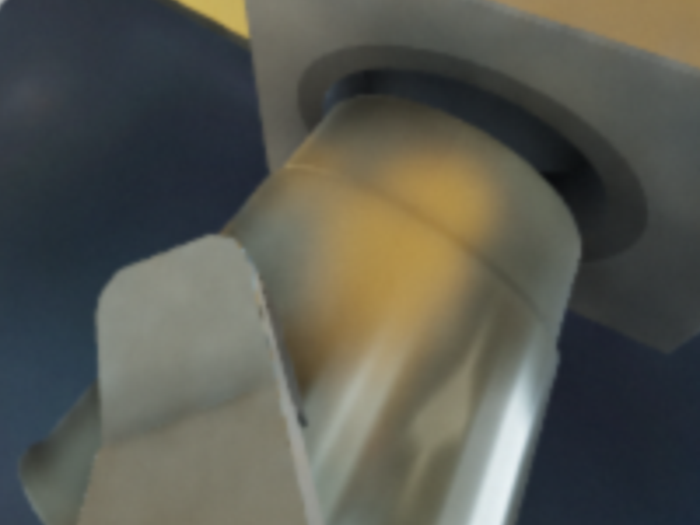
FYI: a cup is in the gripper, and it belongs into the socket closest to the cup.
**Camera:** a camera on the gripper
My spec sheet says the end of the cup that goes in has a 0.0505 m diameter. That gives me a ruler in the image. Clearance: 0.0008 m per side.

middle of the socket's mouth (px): (452, 163)
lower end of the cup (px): (446, 179)
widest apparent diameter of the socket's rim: 305 px
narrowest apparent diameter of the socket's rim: 139 px
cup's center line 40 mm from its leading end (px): (331, 393)
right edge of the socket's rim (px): (600, 227)
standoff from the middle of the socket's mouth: 0.35 cm
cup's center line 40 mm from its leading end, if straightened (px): (358, 409)
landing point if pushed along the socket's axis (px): (453, 163)
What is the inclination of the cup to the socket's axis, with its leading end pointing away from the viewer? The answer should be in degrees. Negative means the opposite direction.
-2
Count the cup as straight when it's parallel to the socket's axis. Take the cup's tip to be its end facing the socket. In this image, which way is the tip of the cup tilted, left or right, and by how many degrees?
Right, 6 degrees
